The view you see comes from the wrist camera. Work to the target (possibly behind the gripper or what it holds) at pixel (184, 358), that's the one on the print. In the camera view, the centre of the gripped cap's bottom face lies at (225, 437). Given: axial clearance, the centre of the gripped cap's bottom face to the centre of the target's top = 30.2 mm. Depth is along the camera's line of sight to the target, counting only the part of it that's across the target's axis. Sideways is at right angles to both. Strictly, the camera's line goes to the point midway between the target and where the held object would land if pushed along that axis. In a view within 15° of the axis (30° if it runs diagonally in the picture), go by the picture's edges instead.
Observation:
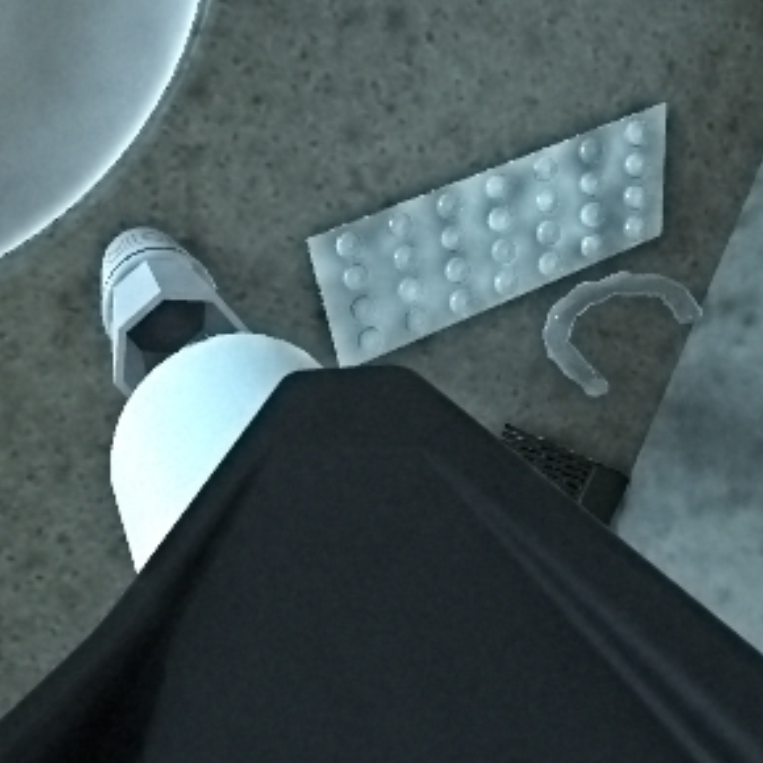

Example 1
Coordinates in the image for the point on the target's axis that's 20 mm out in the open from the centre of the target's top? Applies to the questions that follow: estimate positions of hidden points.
(201, 395)
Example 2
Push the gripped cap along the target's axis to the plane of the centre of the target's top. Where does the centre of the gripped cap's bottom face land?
(193, 370)
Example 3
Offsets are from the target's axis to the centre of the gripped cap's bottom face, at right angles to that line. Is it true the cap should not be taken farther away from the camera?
Yes
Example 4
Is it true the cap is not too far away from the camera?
No
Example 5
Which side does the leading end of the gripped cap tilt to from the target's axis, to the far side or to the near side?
Near side
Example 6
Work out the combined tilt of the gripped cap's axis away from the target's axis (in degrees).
12
